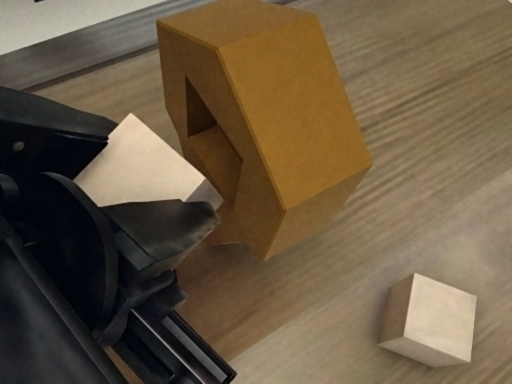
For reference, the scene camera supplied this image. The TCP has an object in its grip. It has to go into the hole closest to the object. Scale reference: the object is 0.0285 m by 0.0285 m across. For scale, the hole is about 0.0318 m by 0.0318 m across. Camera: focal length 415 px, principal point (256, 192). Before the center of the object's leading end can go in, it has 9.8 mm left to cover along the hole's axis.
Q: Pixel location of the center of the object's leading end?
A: (181, 160)

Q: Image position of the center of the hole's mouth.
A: (211, 147)

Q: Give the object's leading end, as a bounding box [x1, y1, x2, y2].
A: [130, 111, 224, 200]

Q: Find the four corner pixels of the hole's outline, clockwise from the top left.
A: (185, 74), (243, 160), (233, 210), (187, 138)

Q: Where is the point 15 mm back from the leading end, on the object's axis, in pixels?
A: (146, 197)

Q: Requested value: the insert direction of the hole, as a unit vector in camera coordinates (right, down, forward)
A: [0.84, -0.42, 0.33]

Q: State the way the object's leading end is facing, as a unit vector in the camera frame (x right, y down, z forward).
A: [0.66, -0.74, 0.11]

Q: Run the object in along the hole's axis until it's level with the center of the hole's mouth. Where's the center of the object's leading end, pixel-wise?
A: (211, 147)

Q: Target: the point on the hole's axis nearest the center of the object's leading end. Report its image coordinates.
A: (181, 160)

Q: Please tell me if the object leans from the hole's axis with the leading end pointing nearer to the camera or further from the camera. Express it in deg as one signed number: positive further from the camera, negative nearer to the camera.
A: -9

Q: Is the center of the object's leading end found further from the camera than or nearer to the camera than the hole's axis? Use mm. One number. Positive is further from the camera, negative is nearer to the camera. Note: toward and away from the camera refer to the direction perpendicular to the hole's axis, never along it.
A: 0

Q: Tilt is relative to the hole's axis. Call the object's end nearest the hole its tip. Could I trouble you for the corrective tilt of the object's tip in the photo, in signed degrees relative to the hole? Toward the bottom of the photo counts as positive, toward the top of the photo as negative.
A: +23°

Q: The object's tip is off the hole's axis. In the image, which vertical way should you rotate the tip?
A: Down

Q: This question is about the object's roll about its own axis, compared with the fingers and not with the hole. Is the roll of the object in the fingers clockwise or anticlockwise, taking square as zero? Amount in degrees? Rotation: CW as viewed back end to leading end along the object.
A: 0°

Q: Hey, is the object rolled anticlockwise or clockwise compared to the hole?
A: Clockwise

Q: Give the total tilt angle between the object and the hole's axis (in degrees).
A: 25°
